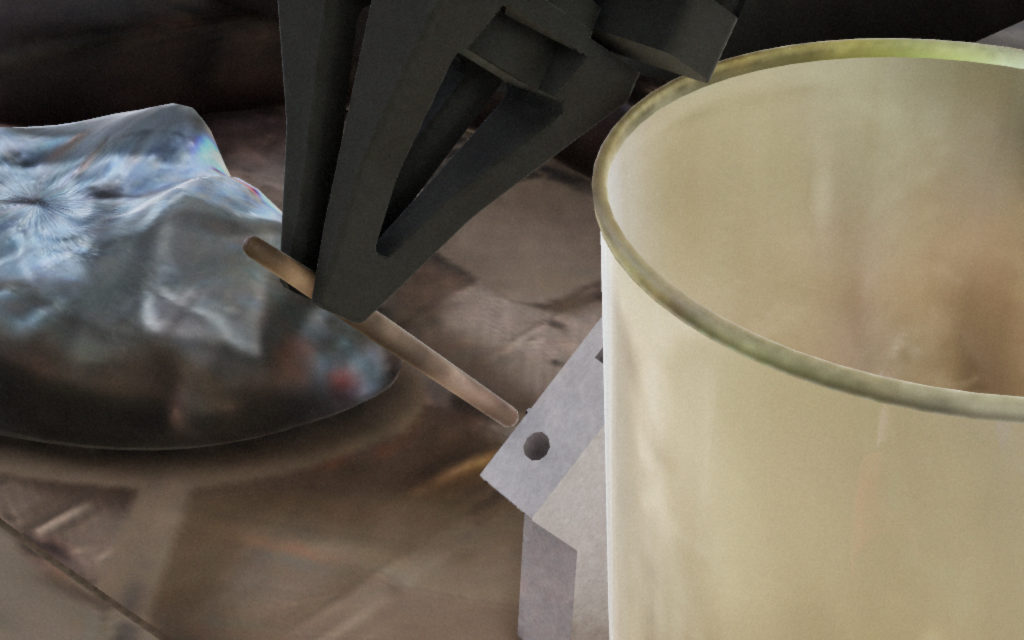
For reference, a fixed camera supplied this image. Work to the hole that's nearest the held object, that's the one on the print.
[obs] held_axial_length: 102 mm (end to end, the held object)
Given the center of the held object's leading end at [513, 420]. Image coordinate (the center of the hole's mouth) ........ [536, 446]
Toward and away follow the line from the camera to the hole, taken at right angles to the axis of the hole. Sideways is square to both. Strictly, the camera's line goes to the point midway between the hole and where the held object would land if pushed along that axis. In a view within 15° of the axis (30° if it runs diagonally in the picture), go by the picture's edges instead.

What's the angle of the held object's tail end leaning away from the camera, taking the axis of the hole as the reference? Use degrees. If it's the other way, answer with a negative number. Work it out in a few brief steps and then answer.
If it were straight, the held object would be seen about 38° from end-on
It's seen about 38° from end-on
Its tail end leans 38 - 38 = 0°
So: 0

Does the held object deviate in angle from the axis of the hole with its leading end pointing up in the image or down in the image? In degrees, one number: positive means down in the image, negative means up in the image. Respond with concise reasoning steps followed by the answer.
Leading end at [513, 420]
50 mm back along its center line: [392, 339]
If it were straight, that would be at [396, 335]
The difference has a component of 5.1 px down in the image
At about 4.7 px/mm, that's 5.1 / 4.7 = 1.1 mm
Its tail end leans asin(1.1 / 50) = 1° that way, so its leading end points up in the image
So: -1

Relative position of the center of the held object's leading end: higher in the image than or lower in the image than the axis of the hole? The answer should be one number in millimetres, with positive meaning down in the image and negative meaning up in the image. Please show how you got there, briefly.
Leading end at [513, 420], hole at [536, 446]
Gap along the axis ≈ 12.2 mm
Pushed straight in, it lands at [539, 438]
Its miss has a component of 7.9 px up in the image
Scale that way ≈ 4.33 px/mm
Offset = 7.9 / 4.33 = 1.8 mm
So: -1.8
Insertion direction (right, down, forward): [0.50, 0.39, 0.77]
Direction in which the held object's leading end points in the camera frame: [0.52, 0.37, 0.77]
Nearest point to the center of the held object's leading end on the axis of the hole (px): [510, 427]
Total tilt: 1°
